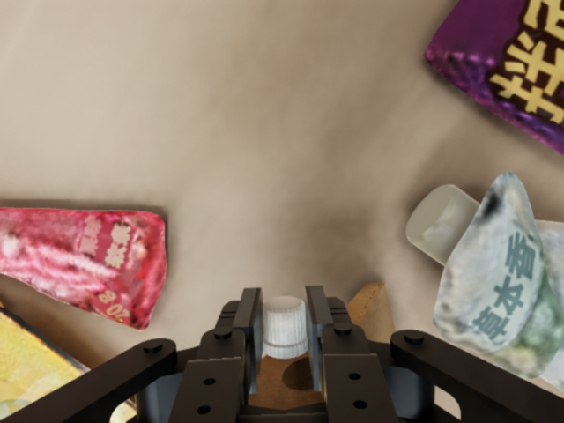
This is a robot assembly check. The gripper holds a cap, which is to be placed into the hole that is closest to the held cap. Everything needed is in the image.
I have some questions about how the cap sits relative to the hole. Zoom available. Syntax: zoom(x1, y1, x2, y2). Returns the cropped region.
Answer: zoom(200, 240, 380, 420)
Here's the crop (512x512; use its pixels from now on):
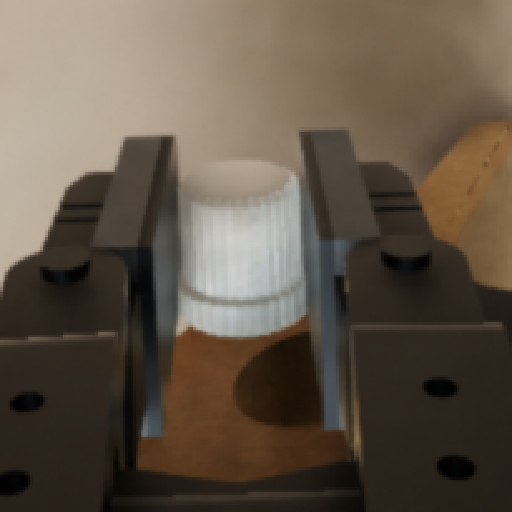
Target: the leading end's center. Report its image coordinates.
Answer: (244, 306)
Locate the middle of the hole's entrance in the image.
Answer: (314, 373)
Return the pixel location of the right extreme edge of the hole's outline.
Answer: (395, 350)
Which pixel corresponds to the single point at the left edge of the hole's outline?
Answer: (232, 397)
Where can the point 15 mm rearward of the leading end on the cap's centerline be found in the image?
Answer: (239, 199)
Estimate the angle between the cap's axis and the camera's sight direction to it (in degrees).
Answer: 63.4°
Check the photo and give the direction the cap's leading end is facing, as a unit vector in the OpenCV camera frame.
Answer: [0.04, 0.99, 0.14]
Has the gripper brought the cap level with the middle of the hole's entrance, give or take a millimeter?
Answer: no
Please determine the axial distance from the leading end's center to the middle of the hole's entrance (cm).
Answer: 0.90 cm
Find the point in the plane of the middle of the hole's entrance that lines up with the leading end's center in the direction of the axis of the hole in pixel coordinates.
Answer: (260, 366)
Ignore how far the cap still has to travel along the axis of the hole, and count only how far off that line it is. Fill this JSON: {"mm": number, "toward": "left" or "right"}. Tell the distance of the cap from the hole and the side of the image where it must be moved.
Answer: {"mm": 6.7, "toward": "right"}
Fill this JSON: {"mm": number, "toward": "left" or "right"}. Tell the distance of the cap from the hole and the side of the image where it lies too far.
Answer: {"mm": 6.7, "toward": "left"}
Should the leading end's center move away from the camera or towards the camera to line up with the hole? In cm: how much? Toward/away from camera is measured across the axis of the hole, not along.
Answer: towards, 0.54 cm
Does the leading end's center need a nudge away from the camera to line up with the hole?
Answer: no
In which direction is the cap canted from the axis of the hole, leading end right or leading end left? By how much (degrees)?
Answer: left, 12.1°
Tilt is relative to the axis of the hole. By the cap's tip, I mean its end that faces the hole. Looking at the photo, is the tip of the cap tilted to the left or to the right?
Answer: To the left.
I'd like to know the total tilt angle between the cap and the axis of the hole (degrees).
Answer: 12.2°
